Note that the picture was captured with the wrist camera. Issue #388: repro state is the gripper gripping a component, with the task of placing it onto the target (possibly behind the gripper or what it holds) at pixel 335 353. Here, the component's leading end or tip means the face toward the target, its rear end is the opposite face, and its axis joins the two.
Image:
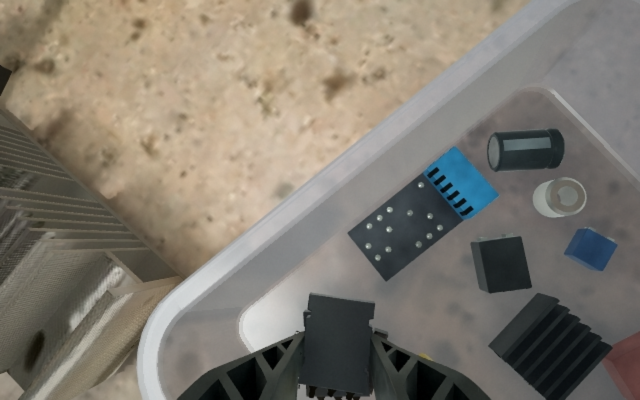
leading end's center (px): [337, 339]
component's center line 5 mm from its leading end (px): [336, 343]
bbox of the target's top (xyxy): [302, 310, 370, 397]
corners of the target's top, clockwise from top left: [302, 311], [365, 310], [370, 397], [305, 397]
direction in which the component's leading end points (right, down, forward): [0.08, 0.12, 0.99]
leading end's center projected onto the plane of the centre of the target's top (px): [337, 336]
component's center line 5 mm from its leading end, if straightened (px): [336, 343]

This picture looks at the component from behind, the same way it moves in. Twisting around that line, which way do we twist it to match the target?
Counterclockwise.

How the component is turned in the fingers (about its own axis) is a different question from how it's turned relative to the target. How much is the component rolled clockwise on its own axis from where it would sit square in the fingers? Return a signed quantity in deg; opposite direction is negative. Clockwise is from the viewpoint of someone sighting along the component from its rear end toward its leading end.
7

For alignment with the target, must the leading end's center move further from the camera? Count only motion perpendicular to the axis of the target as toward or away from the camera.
yes

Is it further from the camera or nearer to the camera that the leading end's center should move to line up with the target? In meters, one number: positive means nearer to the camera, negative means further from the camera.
-0.005

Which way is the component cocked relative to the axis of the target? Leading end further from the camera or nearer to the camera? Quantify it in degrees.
1° further
